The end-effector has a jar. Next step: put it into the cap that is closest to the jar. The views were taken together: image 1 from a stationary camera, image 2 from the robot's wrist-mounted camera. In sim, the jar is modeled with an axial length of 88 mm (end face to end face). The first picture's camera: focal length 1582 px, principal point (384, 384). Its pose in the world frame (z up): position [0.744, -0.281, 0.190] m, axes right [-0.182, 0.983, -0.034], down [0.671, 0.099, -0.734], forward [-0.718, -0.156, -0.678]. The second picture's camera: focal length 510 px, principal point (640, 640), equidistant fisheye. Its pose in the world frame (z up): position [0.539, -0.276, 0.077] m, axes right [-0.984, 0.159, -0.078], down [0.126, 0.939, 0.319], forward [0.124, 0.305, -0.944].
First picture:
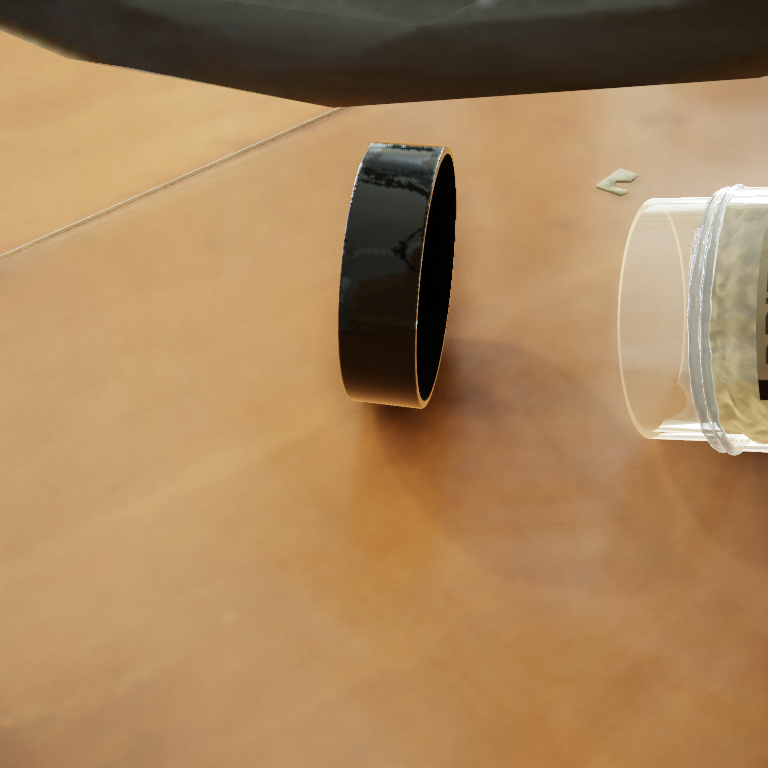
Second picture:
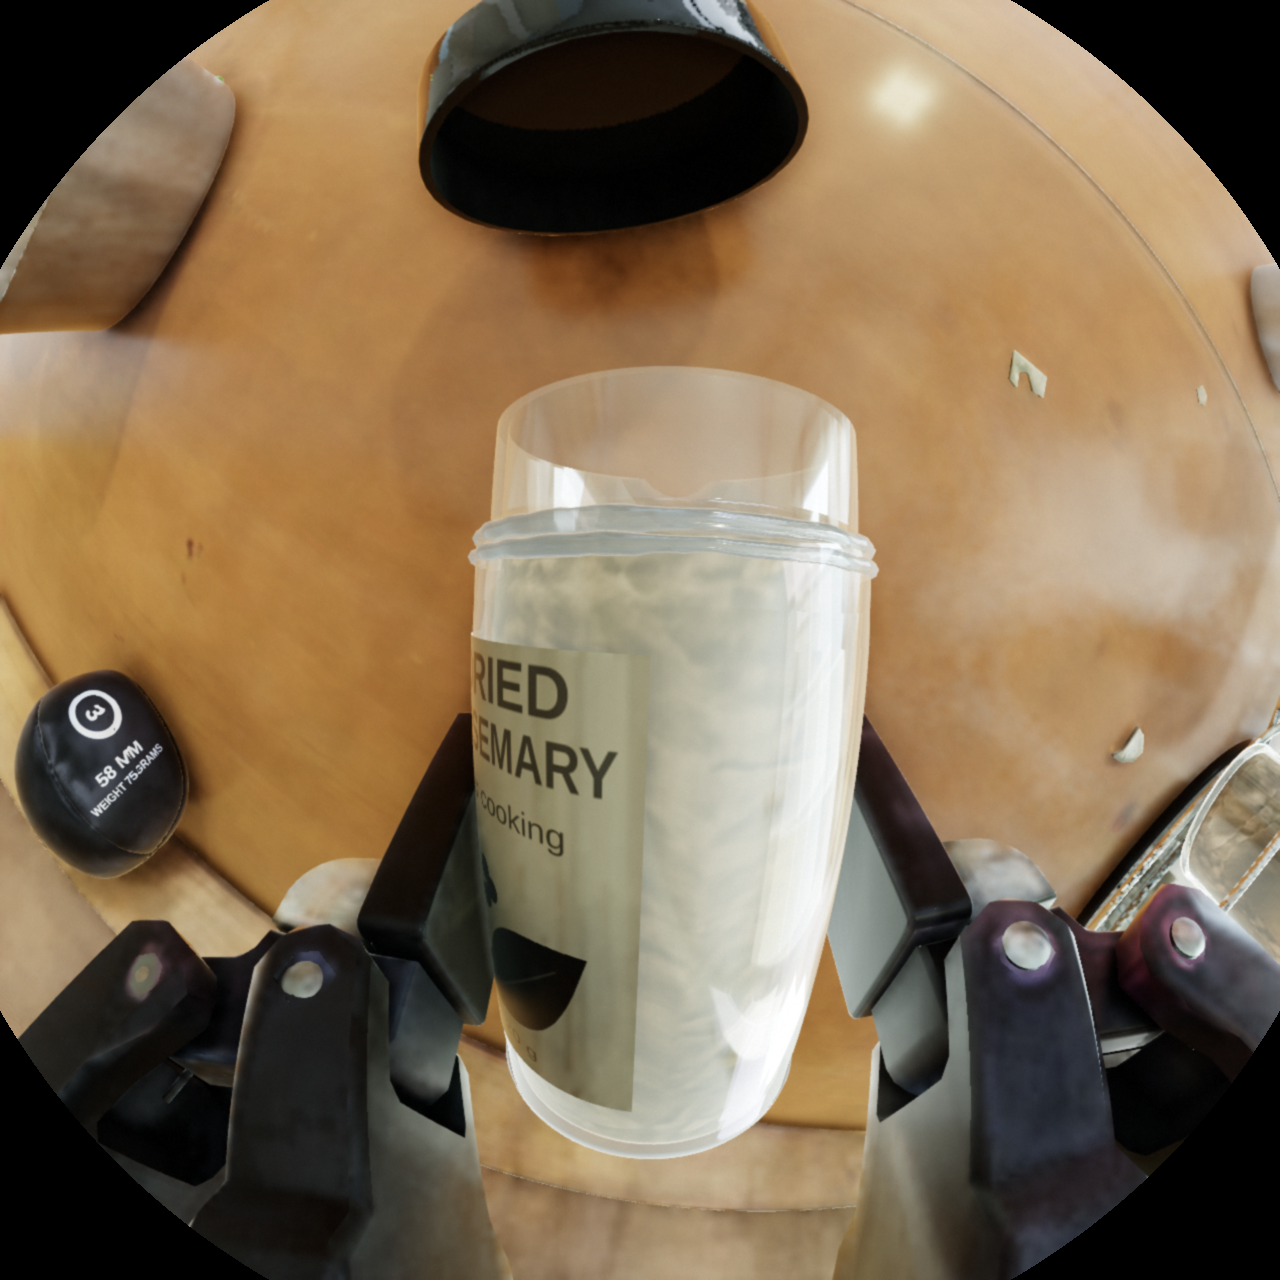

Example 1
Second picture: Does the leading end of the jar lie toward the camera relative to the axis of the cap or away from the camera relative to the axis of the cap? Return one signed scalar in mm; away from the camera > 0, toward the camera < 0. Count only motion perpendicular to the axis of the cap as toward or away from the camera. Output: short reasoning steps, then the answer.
The second picture: leading end at (676, 442), cap at (617, 154)
The first picture: leading end at (653, 319), cap at (437, 278)
Let g be the gap along the axis, d the offset away from the second picture's camera, and s the offset to the right in the second picture
s ≈ 0.6 mm
In the second picture it looks 32.2 mm out along the axis: 0.81 g + 0.59 d = 32.2
In the first picture it looks 3.3 mm across the axis (down is positive): 0.78 d - 0.63 s = 3.3
Solving: g = 36.3 mm, d = 4.7 mm
So: 4.7

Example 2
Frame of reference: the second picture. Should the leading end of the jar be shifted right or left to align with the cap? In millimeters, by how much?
0.6 mm left

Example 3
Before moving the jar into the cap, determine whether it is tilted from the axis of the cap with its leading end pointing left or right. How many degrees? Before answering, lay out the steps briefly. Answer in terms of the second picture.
Leading end at (676, 442)
50 mm back along its center line: (660, 863)
If it were straight, that would be at (723, 809)
The difference has a component of 62.6 px left
At about 7.48 px/mm, that's 62.6 / 7.48 = 8.4 mm
Its tail end leans asin(8.4 / 50) = 10° that way, so its leading end points right
So: 10 degrees right

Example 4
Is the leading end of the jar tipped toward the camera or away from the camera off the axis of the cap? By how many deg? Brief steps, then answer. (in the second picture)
Leading end at (676, 442)
50 mm back along its center line: (660, 863)
If it were straight, that would be at (723, 809)
The difference has a component of 60.6 px toward the camera
At about 4.79 px/mm, that's 60.6 / 4.79 = 12.7 mm
Its tail end leans asin(12.7 / 50) = 15° that way, so its leading end points away from the camera
So: 15 degrees away
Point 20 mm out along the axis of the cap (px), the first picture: (556, 289)
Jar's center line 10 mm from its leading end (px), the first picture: (713, 319)
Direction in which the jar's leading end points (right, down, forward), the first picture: [-0.90, -0.03, 0.44]
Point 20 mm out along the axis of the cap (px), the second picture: (645, 296)
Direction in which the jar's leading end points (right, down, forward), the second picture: [0.03, -1.00, -0.08]
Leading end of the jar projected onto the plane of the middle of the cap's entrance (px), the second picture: (626, 172)
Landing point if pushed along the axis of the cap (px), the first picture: (437, 298)
